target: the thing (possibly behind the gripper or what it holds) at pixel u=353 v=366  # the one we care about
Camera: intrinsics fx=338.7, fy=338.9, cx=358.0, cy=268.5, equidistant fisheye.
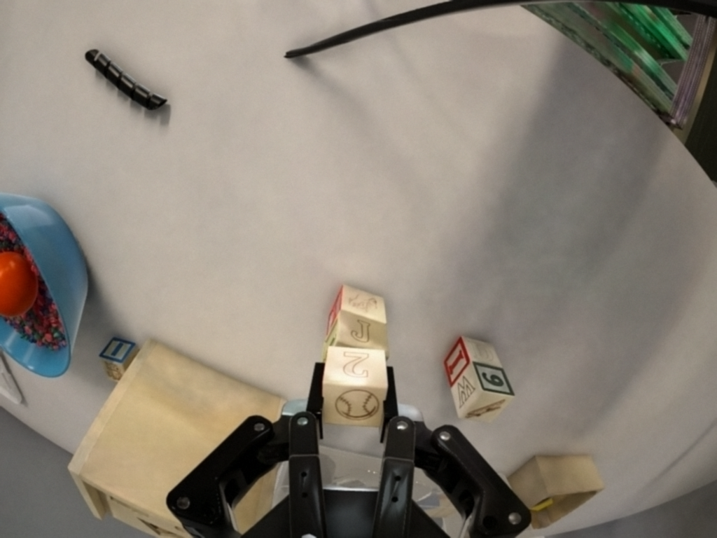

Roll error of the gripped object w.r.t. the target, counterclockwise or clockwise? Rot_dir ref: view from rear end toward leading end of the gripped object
Counterclockwise

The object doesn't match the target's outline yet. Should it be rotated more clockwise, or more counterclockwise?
It should be rotated more clockwise.

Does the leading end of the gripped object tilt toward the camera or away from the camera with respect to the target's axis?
Away

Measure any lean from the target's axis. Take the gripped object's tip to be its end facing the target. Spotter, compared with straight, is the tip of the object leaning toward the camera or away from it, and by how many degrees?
Away from the camera, 6°

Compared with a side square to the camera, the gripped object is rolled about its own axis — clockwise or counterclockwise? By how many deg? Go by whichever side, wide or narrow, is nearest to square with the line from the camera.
Clockwise, 3 deg

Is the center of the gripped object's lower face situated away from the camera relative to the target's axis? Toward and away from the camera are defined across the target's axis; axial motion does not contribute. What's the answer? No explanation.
No

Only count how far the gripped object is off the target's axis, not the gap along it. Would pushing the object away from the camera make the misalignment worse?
No
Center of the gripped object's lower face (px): [354, 368]
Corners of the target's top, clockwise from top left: [337, 339], [390, 356], [368, 389], [319, 375]
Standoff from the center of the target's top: 3.9 mm
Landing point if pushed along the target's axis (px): [354, 363]
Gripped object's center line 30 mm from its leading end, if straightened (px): [353, 411]
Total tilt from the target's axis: 6 deg
